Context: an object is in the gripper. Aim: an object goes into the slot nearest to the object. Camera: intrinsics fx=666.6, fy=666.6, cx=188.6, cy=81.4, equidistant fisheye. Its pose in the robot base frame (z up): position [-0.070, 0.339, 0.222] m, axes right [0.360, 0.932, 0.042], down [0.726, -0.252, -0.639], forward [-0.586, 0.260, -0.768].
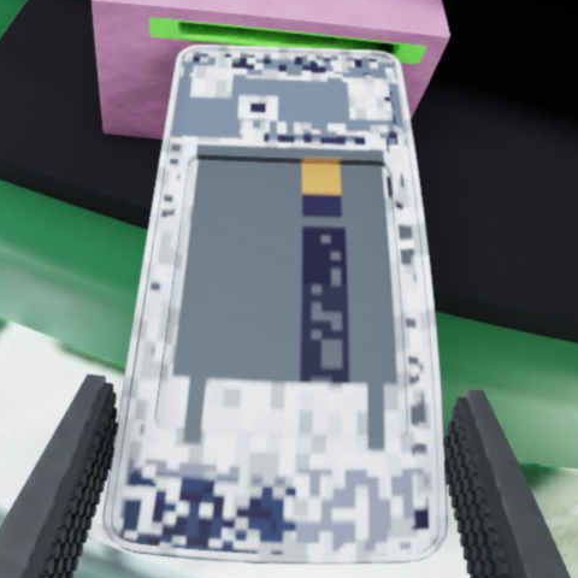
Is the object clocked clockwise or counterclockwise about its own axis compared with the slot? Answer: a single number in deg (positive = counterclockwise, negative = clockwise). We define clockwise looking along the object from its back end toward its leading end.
+6.3
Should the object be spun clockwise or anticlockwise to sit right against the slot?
clockwise
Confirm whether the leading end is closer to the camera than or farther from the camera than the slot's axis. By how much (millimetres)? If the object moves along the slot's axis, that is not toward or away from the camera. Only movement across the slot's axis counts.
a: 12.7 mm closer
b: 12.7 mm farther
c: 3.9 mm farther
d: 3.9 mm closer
c
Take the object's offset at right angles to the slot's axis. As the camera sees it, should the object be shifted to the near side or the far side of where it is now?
the near side
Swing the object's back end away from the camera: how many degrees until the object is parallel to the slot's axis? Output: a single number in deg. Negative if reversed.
+4.2
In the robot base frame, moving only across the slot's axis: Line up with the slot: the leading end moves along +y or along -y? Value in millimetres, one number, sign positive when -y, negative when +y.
+0.4
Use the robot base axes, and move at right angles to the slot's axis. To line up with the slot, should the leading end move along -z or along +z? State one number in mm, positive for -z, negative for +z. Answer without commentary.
-3.9
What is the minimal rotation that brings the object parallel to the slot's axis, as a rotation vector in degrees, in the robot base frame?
[2, 4, 1]
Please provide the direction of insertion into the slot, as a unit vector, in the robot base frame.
[-0.90, 0.44, 0.00]
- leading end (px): (289, 53)
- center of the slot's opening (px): (289, 40)
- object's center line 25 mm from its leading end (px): (289, 104)
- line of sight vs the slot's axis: 46.2 deg
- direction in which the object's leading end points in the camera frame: [0.10, -0.71, 0.69]
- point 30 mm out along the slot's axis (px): (290, 107)
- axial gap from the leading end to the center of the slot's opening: 2.4 mm
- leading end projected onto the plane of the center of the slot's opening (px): (289, 48)
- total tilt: 4.2 deg
